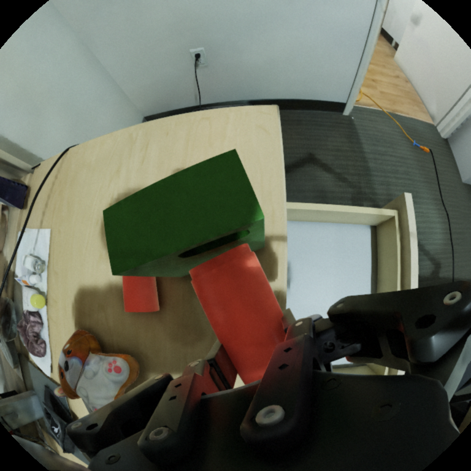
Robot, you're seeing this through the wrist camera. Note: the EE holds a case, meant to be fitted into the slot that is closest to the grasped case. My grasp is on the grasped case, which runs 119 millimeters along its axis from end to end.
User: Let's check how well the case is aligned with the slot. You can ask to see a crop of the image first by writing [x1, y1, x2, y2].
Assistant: [130, 200, 320, 390]
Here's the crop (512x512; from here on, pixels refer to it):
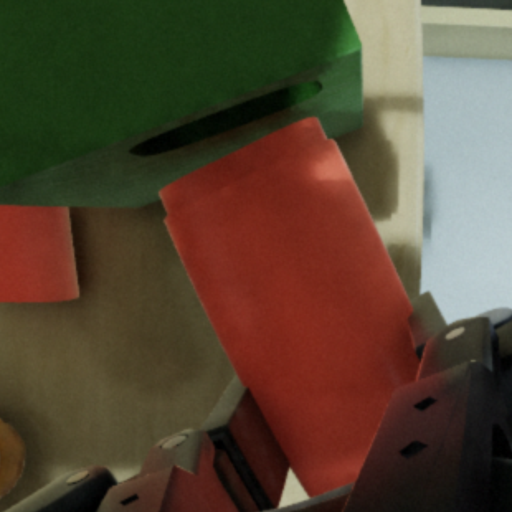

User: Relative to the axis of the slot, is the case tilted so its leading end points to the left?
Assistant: yes

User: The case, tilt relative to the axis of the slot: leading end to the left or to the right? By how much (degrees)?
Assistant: 6° left

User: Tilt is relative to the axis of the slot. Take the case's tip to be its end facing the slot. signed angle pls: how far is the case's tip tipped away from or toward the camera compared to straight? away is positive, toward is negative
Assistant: +2°

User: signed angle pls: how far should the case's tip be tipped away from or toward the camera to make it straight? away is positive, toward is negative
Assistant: -2°

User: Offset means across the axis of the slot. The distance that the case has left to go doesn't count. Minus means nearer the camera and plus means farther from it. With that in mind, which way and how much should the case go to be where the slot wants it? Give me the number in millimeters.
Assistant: -10.7 mm

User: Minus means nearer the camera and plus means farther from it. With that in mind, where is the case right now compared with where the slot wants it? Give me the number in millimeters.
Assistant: +10.7 mm
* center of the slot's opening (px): (225, 121)
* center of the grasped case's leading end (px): (238, 157)
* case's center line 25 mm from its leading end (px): (284, 257)
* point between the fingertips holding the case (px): (349, 371)
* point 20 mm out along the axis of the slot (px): (255, 211)
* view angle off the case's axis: 80°
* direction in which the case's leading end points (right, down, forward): [-0.42, -0.87, 0.24]
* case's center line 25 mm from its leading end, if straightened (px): (274, 261)
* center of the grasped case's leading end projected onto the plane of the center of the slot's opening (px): (229, 130)
